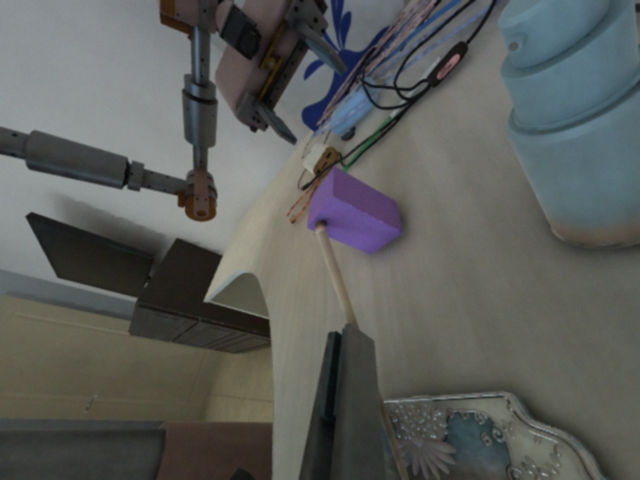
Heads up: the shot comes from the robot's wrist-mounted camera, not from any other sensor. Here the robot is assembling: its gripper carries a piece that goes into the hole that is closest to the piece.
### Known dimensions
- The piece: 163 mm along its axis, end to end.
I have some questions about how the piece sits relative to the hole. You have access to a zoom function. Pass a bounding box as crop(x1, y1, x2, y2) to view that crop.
crop(250, 190, 350, 290)
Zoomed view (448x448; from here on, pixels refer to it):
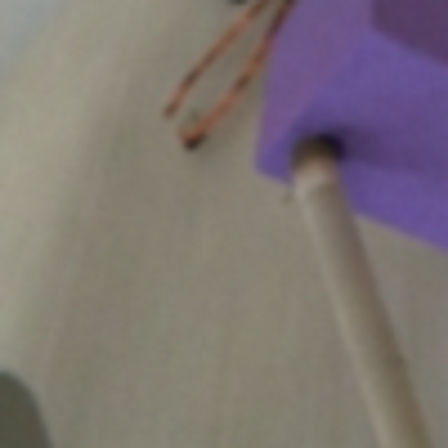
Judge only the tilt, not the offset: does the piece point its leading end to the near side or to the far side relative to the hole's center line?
near side
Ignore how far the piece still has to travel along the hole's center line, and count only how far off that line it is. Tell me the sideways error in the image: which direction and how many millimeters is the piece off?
Left, 3 mm
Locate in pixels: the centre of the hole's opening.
(321, 152)
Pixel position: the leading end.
(305, 144)
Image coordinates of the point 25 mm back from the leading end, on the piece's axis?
(340, 246)
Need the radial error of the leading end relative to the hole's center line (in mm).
5
